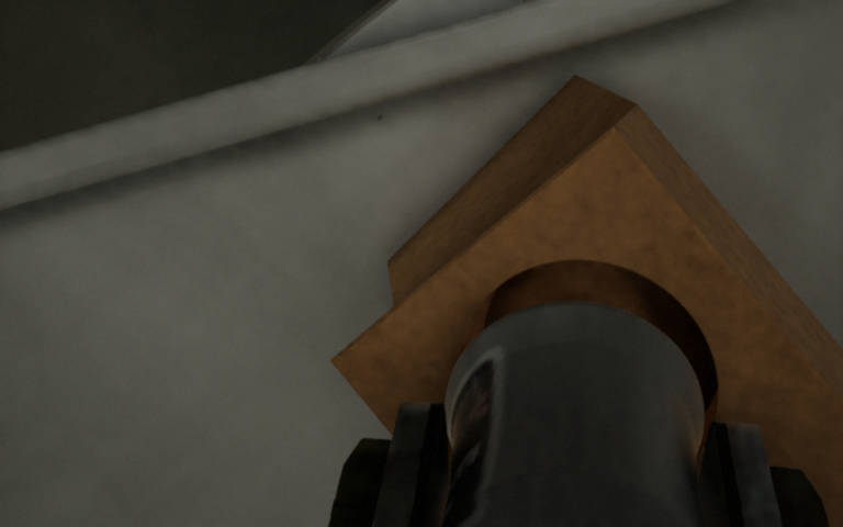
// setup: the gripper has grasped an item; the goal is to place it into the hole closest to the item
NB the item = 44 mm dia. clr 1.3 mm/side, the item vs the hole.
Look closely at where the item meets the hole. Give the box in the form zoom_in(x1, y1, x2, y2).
zoom_in(310, 47, 790, 527)
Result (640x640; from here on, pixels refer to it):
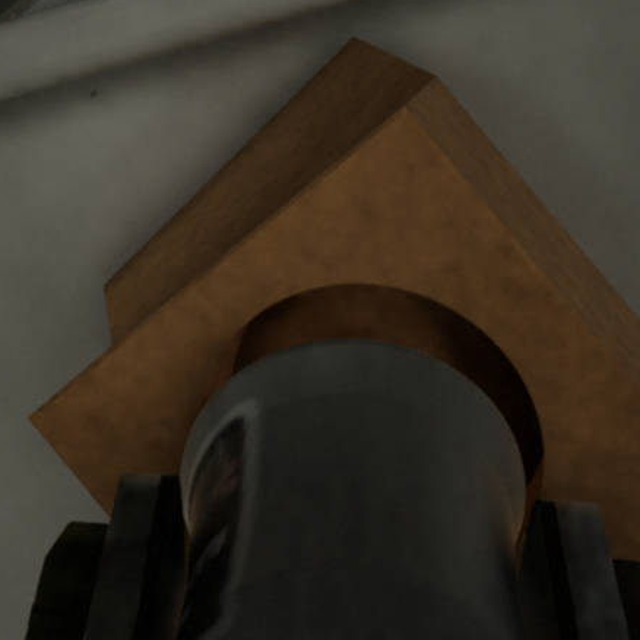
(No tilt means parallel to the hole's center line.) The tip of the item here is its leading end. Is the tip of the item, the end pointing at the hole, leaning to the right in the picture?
No
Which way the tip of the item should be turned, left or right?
It should be turned to the right.
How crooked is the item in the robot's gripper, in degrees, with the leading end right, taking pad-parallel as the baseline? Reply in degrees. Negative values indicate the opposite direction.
0
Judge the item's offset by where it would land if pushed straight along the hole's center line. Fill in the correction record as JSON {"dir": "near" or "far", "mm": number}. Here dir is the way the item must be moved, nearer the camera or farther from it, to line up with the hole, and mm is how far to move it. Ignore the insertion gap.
{"dir": "near", "mm": 2.3}
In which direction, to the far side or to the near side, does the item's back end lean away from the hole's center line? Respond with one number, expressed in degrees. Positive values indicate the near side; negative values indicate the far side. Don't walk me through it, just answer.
-5
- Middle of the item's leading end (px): (349, 486)
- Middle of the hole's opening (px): (363, 450)
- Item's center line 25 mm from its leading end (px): (349, 608)
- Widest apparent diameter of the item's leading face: 341 px
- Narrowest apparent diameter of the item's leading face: 286 px
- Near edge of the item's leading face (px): (416, 346)
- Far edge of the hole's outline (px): (301, 587)
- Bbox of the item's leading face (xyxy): [182, 335, 522, 621]
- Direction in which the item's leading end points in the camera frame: [0.14, -0.41, 0.90]
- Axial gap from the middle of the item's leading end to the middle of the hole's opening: 7.1 mm
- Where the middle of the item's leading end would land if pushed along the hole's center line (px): (358, 465)
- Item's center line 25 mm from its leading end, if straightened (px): (309, 573)
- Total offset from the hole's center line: 2.3 mm
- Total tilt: 14 degrees
